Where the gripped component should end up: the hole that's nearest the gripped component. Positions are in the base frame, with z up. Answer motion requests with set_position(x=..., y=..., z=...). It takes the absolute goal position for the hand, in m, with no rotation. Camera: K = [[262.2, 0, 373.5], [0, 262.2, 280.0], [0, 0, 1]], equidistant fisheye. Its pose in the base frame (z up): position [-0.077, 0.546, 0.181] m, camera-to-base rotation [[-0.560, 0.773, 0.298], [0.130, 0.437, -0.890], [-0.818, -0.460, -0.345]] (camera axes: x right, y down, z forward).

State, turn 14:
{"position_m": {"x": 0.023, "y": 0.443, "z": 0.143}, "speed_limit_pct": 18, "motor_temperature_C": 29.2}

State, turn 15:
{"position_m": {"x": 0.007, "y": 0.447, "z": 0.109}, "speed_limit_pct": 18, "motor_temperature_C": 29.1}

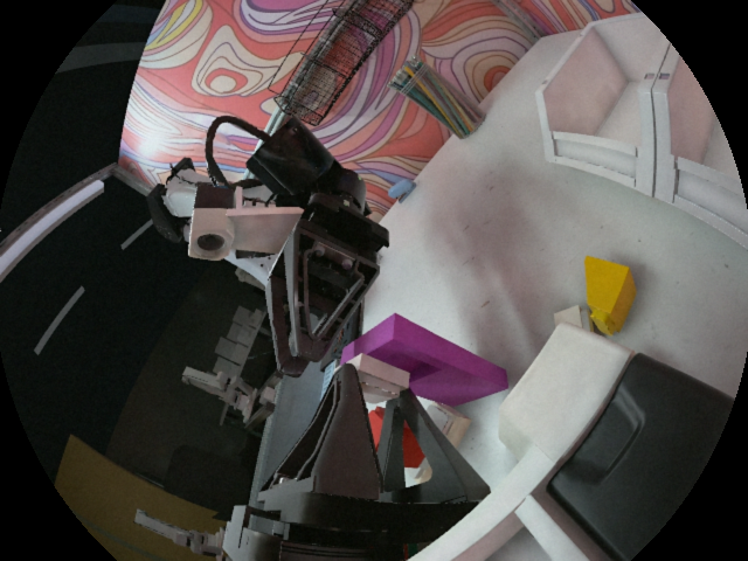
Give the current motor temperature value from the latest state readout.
29.1 C
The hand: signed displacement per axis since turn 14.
{"x": -0.016, "y": 0.004, "z": -0.034}
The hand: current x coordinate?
0.007
